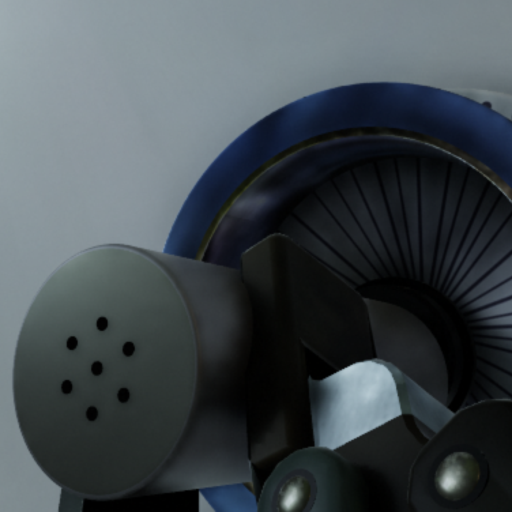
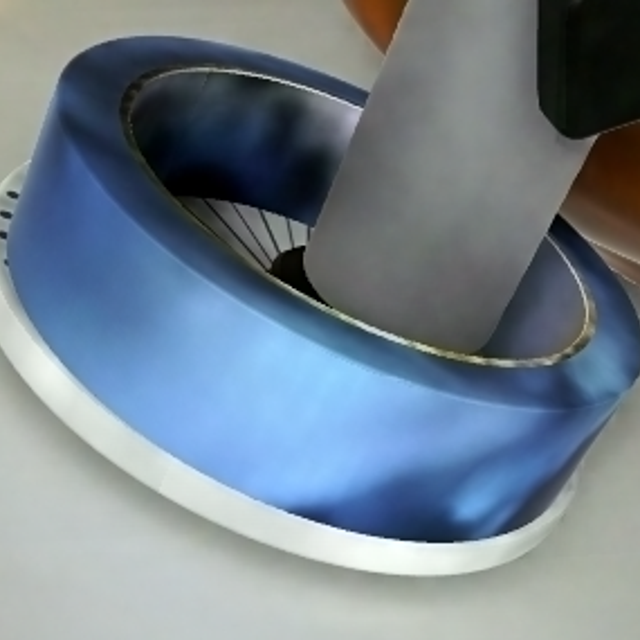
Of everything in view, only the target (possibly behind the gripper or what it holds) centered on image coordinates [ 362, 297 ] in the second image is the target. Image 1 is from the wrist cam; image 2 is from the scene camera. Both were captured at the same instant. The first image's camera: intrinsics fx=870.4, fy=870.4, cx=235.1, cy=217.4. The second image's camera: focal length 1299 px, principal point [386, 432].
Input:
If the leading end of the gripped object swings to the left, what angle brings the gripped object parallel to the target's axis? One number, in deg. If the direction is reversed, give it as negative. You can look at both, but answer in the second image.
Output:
2.8
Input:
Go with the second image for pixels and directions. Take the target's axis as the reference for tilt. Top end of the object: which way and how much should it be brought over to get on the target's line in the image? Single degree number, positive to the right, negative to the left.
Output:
2.8°
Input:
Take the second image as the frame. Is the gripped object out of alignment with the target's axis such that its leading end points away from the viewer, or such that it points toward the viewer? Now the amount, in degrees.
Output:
3.5° away
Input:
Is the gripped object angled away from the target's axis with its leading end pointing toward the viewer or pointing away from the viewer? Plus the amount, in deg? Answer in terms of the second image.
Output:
3.5° away
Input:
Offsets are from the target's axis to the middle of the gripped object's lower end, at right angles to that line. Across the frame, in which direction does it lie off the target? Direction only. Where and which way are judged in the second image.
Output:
right
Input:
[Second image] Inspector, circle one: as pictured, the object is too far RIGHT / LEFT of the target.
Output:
Right
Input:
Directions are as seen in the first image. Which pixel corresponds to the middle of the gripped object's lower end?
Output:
[371, 381]
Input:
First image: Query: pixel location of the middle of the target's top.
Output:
[381, 358]
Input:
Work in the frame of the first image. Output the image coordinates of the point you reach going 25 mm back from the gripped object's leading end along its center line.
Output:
[308, 378]
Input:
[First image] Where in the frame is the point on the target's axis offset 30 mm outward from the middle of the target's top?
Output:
[315, 361]
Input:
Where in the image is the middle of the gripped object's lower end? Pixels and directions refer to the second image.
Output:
[399, 290]
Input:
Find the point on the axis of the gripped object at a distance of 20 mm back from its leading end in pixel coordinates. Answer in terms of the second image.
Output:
[451, 179]
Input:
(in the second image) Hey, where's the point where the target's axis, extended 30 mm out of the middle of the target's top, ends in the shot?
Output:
[450, 129]
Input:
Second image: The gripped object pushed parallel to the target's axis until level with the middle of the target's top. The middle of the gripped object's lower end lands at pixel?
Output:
[388, 310]
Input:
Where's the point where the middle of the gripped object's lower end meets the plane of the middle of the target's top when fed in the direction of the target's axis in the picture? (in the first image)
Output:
[378, 380]
